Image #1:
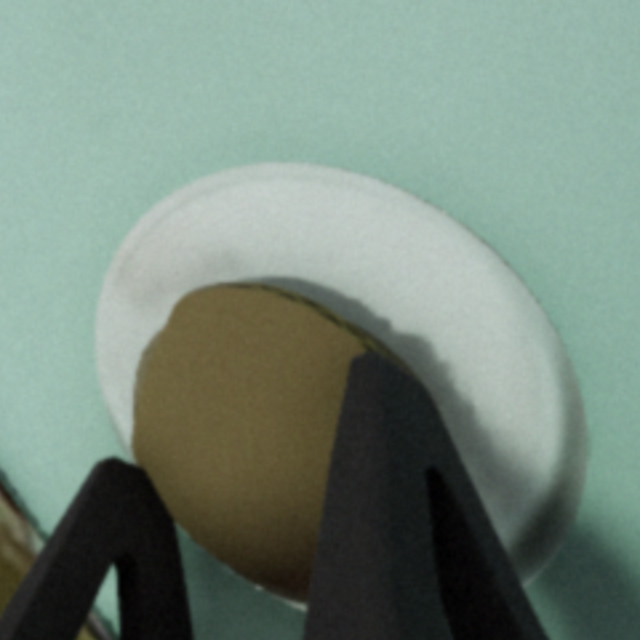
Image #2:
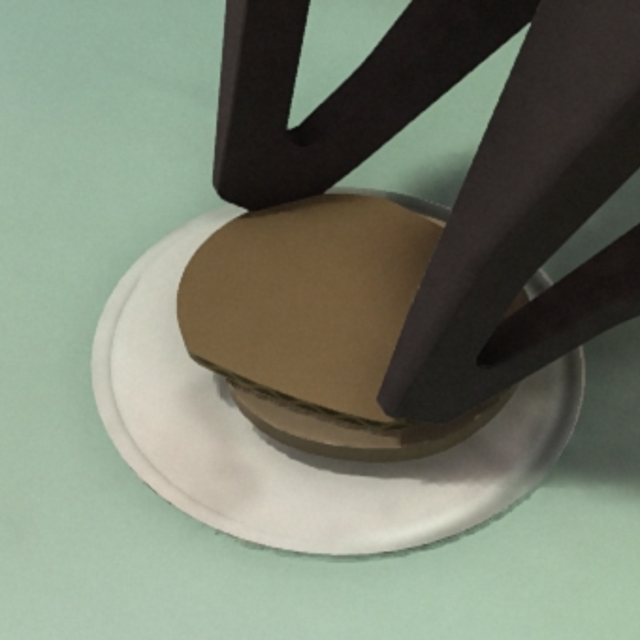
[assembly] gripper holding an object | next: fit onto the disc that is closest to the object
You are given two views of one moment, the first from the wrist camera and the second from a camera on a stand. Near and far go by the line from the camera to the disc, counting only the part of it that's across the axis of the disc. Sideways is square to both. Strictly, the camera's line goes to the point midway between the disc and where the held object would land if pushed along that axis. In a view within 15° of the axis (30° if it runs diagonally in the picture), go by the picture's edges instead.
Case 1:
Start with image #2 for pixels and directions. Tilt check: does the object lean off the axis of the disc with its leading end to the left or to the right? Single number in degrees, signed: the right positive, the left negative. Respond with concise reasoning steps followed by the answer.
Leading end at (350, 309)
10 mm back along its center line: (347, 268)
If it were straight, that would be at (346, 267)
The difference has a component of 0.8 px to the right
At about 6.42 px/mm, that's 0.8 / 6.42 = 0.1 mm
Its tail end leans asin(0.1 / 10) = 1° that way, so its leading end points to the left
Final answer: -1
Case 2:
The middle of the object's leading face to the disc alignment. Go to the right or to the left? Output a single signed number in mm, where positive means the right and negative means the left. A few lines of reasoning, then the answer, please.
Leading end at (350, 309), disc at (377, 314)
Gap along the axis ≈ 1.5 mm
Pushed straight on, it lands at (350, 315)
Its miss has a component of 27.1 px to the left
Scale that way ≈ 5.92 px/mm
Offset = 27.1 / 5.92 = 4.6 mm
Final answer: 4.6
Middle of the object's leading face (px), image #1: (267, 439)
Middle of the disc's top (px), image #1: (275, 460)
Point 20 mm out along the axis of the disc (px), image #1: (212, 536)
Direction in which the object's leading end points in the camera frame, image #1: [0.47, -0.34, 0.81]
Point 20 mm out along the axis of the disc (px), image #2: (373, 227)
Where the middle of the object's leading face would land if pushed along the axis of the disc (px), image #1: (271, 434)
